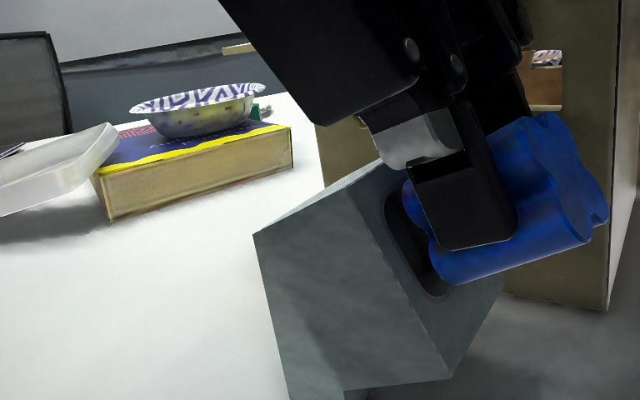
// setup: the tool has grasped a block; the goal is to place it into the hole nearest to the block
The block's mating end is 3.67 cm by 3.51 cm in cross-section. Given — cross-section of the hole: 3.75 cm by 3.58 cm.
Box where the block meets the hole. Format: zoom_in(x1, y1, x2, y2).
zoom_in(330, 110, 610, 390)
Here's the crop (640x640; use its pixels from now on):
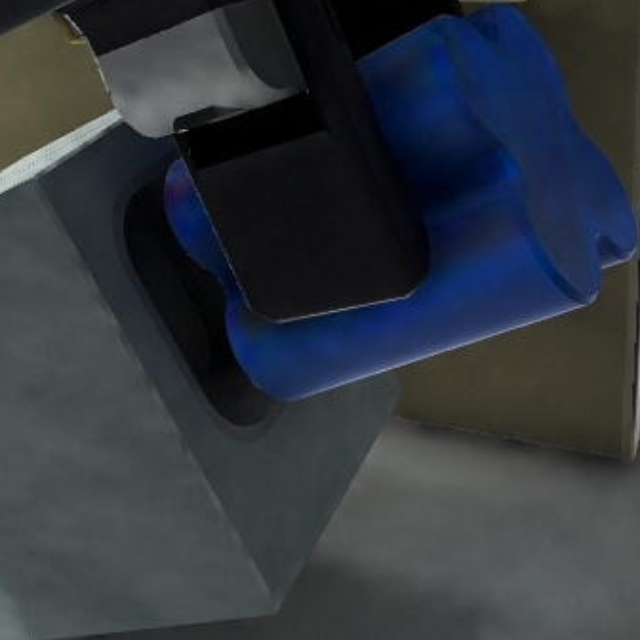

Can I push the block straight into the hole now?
Not yet. Tilt the block's back end 2.7° down in the image, pivoting on its leading end. Roll it 9.7° counterclockwise, as seen from its back end. Then guide it straight in.

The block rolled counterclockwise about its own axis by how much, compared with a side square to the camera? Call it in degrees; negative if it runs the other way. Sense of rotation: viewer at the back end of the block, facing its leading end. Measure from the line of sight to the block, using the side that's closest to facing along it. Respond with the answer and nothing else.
3.1

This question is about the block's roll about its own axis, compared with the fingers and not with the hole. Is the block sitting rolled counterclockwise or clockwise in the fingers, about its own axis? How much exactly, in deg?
Clockwise, 7.4°

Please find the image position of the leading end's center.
(266, 260)

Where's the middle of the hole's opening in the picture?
(228, 276)

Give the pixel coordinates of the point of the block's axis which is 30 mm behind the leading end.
(467, 173)

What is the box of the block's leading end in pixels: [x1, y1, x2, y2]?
[140, 126, 374, 423]

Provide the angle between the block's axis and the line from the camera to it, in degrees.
59.6°

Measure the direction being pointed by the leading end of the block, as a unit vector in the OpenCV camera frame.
[-0.64, 0.38, 0.67]

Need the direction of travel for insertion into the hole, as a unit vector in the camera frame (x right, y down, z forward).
[-0.66, 0.34, 0.67]

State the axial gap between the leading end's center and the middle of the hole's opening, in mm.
7 mm

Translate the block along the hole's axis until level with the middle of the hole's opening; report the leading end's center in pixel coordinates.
(227, 274)

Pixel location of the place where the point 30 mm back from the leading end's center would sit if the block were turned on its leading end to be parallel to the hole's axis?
(473, 184)

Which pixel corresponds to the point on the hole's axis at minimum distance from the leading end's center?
(267, 262)

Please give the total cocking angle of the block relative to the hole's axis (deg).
2.8°
